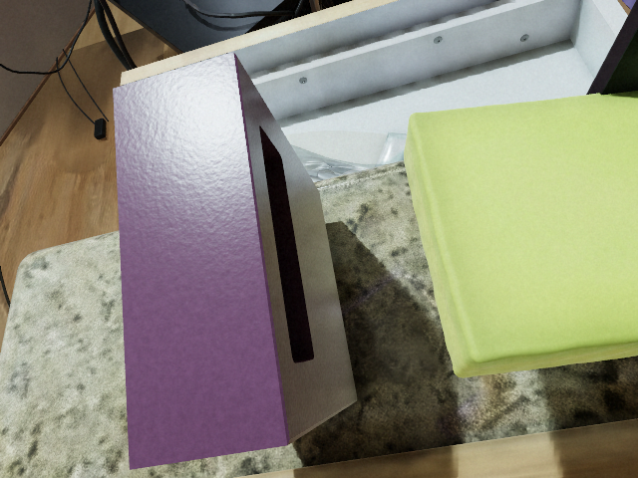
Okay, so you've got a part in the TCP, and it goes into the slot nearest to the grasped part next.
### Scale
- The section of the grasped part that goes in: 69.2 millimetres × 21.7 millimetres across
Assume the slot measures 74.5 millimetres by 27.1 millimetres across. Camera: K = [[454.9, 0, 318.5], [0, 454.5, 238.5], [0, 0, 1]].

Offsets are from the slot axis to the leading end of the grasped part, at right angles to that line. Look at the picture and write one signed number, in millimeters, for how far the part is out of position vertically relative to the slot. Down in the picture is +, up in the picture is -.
+7.3 mm
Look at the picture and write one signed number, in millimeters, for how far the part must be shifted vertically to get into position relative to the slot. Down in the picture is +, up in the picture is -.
-7.3 mm
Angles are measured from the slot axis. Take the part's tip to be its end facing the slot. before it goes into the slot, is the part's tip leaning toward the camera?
yes
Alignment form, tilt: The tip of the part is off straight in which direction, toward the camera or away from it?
The tip is off straight by 8° toward the camera.
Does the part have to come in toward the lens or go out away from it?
out
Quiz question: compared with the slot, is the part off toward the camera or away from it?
Toward it
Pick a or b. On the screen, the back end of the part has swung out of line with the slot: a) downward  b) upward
a
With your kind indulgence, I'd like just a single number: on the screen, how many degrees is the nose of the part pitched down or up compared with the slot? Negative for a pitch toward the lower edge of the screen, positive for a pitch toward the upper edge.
+6°
